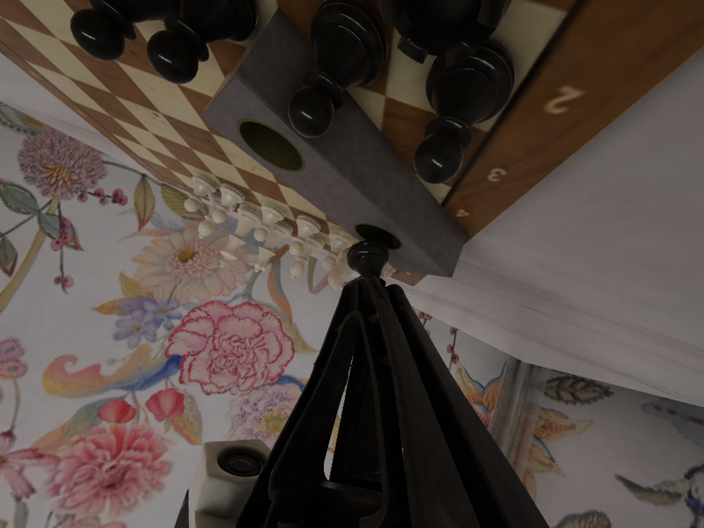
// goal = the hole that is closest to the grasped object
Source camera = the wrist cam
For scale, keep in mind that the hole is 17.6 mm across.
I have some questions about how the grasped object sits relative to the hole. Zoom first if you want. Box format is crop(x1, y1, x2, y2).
crop(330, 200, 440, 310)
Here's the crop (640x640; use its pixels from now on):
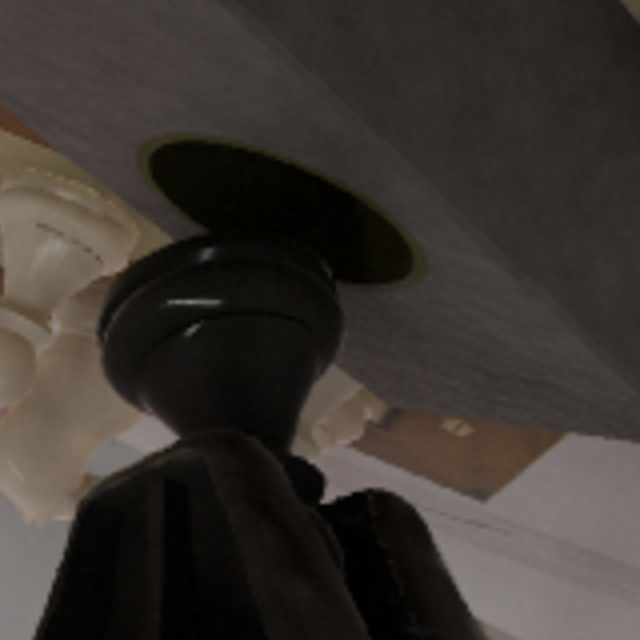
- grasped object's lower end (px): (214, 303)
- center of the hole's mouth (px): (279, 216)
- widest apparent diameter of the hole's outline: 286 px
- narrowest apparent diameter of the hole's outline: 97 px
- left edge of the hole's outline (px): (148, 160)
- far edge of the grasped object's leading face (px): (209, 372)
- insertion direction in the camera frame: [0.40, -0.89, 0.22]
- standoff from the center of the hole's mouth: 4.9 mm
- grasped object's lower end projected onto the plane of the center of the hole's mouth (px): (242, 238)
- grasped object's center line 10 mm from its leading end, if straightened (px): (153, 441)
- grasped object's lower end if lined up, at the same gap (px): (249, 285)

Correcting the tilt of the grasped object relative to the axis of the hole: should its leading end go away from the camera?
no

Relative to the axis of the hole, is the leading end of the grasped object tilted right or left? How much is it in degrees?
29° left

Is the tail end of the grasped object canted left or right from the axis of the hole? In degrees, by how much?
29° right

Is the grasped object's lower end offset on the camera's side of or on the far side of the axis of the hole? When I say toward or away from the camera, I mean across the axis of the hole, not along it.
far side

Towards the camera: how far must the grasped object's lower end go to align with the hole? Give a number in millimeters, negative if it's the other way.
6.7
